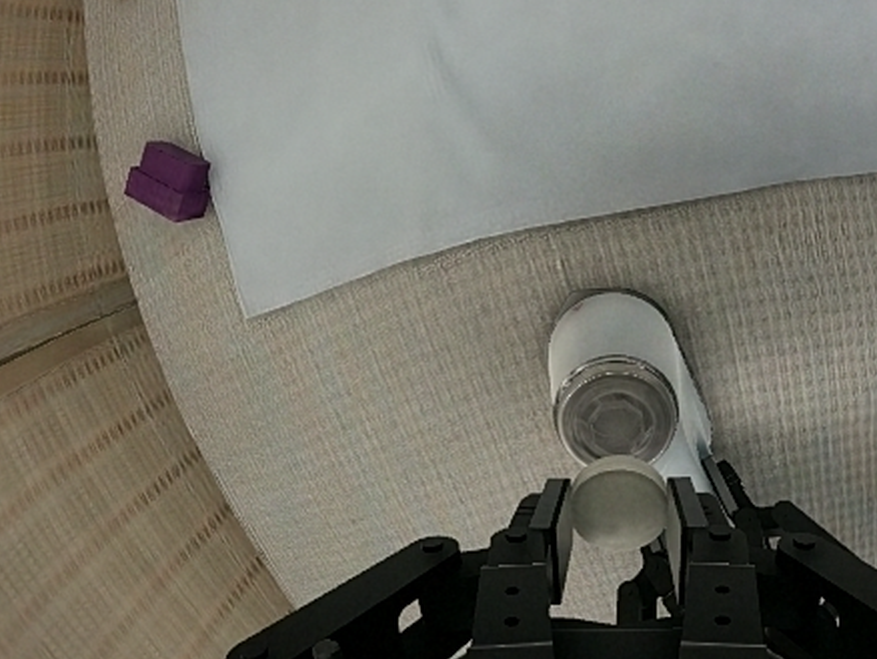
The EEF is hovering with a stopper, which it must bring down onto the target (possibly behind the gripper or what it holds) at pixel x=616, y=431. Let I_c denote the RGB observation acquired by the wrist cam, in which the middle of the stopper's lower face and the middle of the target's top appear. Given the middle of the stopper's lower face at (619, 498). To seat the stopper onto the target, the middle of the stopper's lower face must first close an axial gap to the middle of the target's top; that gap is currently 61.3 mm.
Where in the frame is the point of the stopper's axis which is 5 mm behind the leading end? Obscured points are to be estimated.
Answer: (619, 507)
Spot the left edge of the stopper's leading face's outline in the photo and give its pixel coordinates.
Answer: (570, 499)
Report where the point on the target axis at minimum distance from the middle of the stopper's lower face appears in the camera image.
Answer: (619, 516)
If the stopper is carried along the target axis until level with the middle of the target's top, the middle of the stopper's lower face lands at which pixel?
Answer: (615, 416)
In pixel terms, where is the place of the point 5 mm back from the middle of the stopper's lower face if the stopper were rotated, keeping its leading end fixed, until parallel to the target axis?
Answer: (619, 507)
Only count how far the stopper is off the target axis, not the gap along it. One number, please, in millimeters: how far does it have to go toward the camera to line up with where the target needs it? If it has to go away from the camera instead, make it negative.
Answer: -6.9 mm
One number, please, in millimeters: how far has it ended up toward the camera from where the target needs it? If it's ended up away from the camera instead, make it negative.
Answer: +6.9 mm
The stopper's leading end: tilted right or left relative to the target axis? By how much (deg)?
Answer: right, 1°
